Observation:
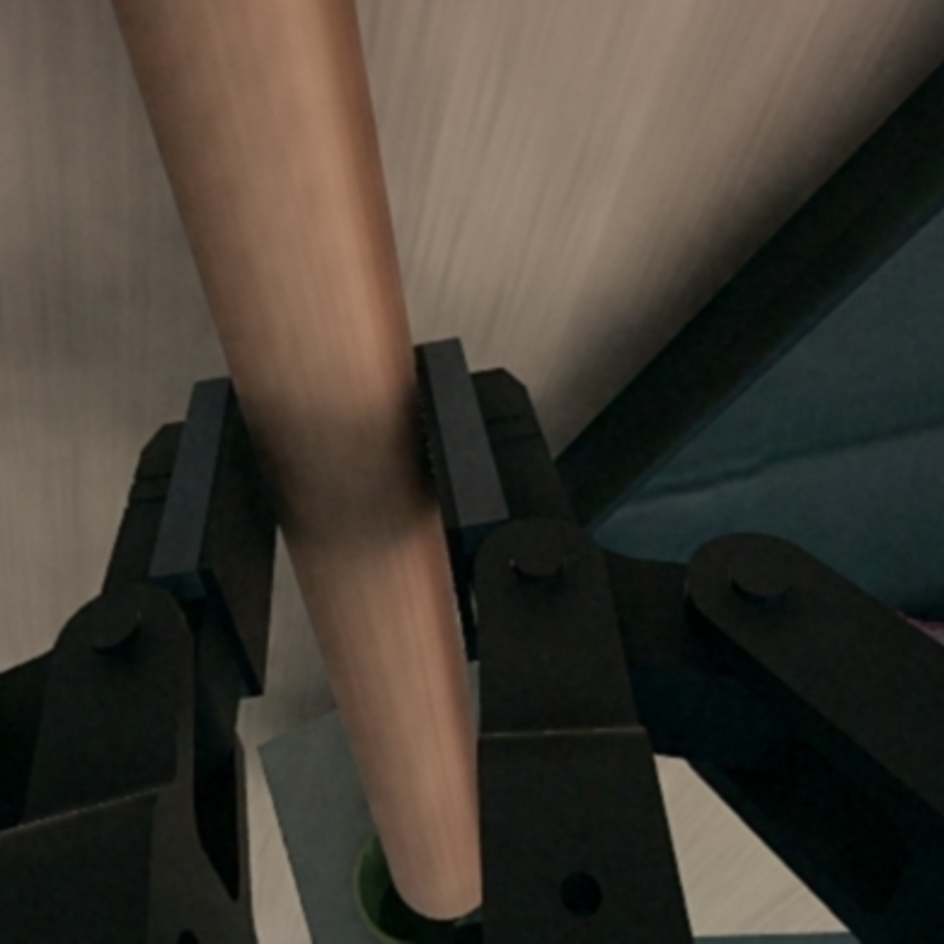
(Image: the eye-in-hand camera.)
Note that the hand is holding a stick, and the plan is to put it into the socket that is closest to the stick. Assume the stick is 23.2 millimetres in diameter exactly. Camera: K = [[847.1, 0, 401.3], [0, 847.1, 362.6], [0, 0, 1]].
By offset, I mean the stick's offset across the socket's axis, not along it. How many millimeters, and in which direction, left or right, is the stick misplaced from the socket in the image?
7.0 mm, right
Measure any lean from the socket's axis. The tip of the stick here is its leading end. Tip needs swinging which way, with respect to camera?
Away from the camera.
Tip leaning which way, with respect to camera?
Toward the camera.
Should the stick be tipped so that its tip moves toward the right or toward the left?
Its tip should move toward the right.
